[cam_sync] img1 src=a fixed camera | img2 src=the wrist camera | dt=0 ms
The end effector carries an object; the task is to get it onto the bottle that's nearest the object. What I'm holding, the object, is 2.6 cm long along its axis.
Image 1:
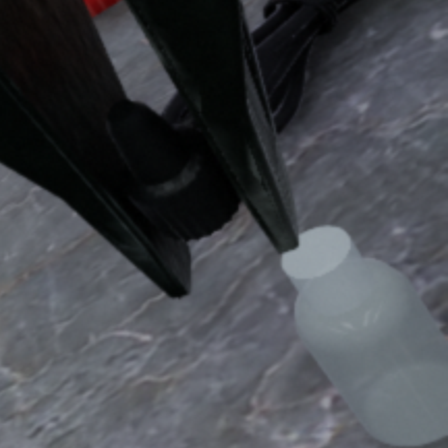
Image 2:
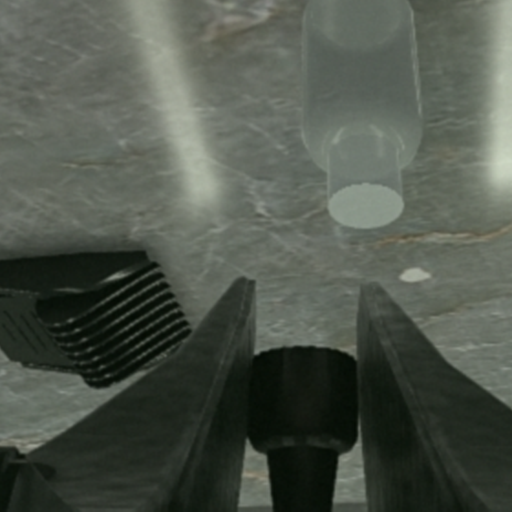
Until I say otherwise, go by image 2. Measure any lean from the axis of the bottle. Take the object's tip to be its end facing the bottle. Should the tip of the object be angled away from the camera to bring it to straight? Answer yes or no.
yes
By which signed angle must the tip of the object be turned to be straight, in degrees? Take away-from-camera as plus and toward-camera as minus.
+11°
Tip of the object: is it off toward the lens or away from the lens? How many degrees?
Toward the lens, 11°
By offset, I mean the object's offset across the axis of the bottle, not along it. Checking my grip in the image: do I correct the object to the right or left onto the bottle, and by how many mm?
Right, 9.5 mm
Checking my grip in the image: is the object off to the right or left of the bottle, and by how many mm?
Left, 9.5 mm
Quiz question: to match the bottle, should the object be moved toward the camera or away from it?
Toward it
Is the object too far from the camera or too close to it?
Too far from the camera, by 5.0 mm.
